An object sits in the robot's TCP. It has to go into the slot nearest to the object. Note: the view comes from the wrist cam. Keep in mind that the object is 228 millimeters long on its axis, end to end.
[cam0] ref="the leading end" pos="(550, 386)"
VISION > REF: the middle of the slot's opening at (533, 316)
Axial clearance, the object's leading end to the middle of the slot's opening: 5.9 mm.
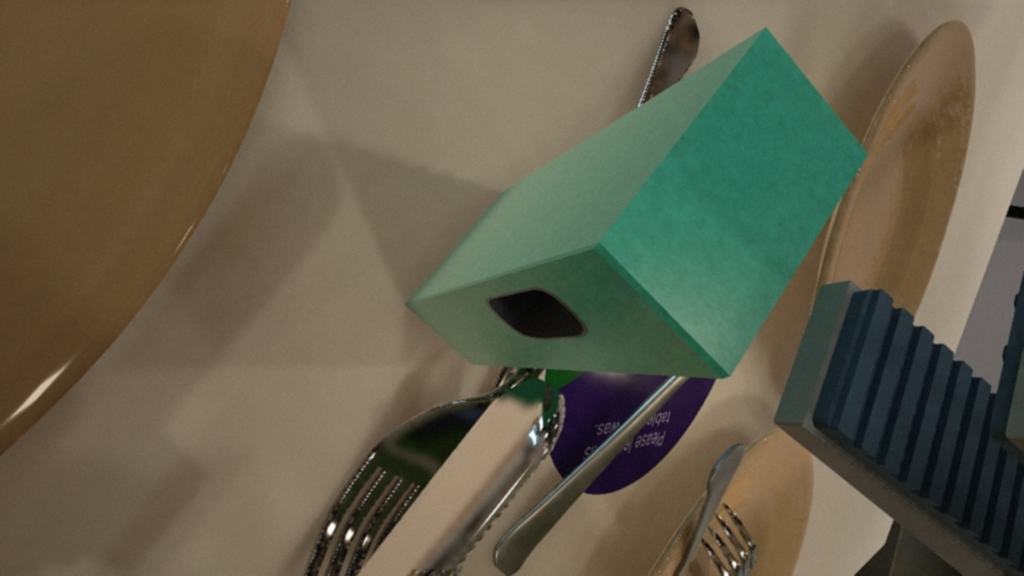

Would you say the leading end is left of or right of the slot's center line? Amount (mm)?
Right, 8.1 mm
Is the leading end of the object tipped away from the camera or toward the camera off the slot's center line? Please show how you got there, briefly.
If it were straight, the object would be seen about 76° from end-on
It's seen about 85° from end-on
Its tail end leans 85 - 76 = 9° away from the camera, so its leading end points toward the camera
=> Toward
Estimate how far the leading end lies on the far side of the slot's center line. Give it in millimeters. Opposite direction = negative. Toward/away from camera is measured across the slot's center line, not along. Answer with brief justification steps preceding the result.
Leading end at (550, 386), slot at (533, 316)
Gap along the axis ≈ 5.9 mm
Pushed straight in, it lands at (573, 355)
Its miss has a component of 6.6 px away from the camera
Scale that way ≈ 2.08 px/mm
Offset = 6.6 / 2.08 = 3.2 mm
=> 3.2
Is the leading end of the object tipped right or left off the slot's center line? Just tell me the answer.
Right
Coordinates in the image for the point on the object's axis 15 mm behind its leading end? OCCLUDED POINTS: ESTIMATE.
(484, 469)
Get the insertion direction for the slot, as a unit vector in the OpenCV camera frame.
[0.60, -0.74, 0.32]
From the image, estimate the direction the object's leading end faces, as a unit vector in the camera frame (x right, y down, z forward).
[0.64, -0.75, 0.17]
